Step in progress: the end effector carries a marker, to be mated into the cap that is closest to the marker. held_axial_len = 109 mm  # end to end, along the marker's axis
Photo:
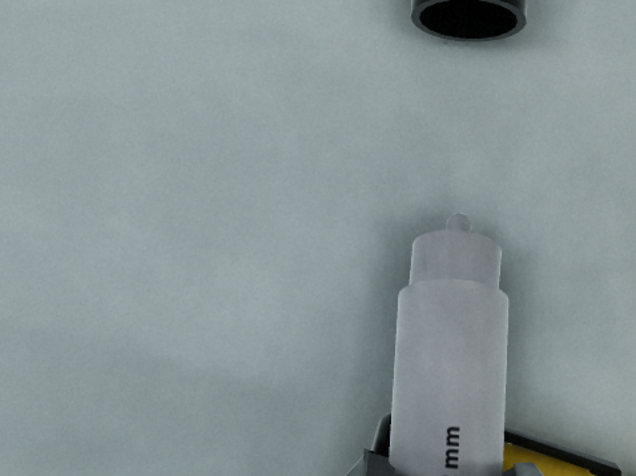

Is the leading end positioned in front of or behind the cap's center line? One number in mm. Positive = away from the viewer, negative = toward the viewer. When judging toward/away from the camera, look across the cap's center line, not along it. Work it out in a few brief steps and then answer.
Leading end at (459, 213), cap at (468, 19)
Gap along the axis ≈ 27.5 mm
Pushed straight in, it lands at (469, 28)
Its miss has a component of 8.4 px away from the viewer
Scale that way ≈ 2.71 px/mm
Offset = 8.4 / 2.71 = 3.1 mm
Answer: 3.1

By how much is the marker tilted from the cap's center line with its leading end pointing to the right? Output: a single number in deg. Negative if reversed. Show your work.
Leading end at (459, 213)
30 mm back along its center line: (450, 414)
If it were straight, that would be at (449, 420)
The difference has a component of 0.9 px to the right
At about 7.12 px/mm, that's 0.9 / 7.12 = 0.1 mm
Its rear end leans asin(0.1 / 30) = 0° that way
Answer: 0

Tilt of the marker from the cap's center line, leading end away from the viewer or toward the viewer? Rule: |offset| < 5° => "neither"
away

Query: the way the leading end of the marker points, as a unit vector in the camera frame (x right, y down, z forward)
[0.05, -0.96, 0.26]

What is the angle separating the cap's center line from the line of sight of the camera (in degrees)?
68°

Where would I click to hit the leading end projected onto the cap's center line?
(459, 209)
